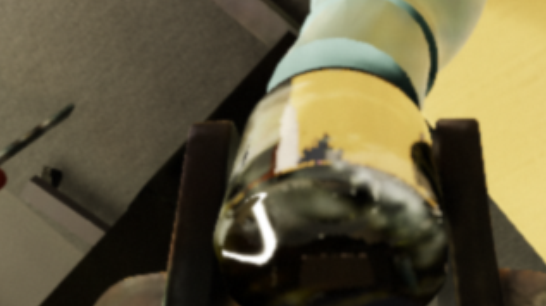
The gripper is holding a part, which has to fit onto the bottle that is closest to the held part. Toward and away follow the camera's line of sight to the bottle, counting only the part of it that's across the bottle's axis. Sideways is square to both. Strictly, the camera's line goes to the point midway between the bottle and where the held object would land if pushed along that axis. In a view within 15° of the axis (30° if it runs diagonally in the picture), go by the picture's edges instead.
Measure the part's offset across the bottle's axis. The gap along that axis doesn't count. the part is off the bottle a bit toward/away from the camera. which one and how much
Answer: away, 5 mm
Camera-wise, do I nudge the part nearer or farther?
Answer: nearer
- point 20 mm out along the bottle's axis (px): [318, 164]
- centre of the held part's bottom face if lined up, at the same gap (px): [338, 122]
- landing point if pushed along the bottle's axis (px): [341, 137]
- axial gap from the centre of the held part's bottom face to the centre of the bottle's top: 4 mm
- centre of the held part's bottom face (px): [337, 146]
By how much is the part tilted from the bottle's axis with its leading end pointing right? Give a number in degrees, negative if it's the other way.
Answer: -13
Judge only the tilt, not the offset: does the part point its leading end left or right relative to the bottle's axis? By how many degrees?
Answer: 13° left
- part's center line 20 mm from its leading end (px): [337, 211]
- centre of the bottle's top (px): [342, 113]
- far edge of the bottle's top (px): [315, 173]
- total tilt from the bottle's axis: 13°
